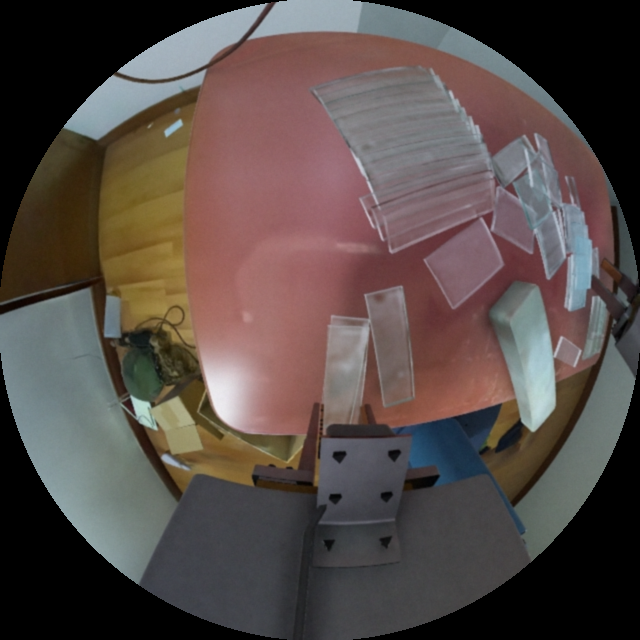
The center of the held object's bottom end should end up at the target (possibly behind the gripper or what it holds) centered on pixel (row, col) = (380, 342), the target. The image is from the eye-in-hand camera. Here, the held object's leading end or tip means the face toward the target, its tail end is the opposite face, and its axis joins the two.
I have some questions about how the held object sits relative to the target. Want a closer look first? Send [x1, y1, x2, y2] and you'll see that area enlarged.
[250, 270, 450, 470]
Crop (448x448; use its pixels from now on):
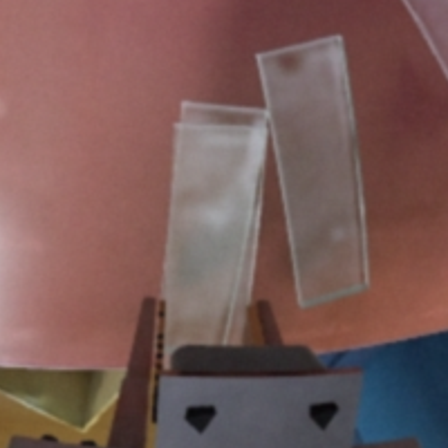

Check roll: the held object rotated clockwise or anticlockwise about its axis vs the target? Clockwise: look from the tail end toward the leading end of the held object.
Anticlockwise

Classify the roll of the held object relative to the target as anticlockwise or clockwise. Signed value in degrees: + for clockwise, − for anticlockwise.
-2.8

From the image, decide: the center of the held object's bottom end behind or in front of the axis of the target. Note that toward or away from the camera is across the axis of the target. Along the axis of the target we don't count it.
Behind

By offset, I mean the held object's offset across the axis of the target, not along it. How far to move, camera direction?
4.4 mm toward the camera.

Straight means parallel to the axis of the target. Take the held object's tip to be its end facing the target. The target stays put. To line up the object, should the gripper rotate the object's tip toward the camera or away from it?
Rotate the tip 6.8° toward the camera.

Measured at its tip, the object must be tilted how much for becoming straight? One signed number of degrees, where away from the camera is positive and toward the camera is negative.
-6.8°
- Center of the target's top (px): (206, 248)
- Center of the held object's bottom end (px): (208, 273)
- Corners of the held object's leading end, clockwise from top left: (174, 122), (265, 126), (234, 389), (159, 387)
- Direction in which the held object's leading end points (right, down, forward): [0.03, -0.14, 0.99]
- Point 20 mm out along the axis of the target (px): (213, 283)
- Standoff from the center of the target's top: 8.2 mm
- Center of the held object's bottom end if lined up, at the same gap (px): (209, 261)
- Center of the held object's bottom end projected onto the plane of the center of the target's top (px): (206, 259)
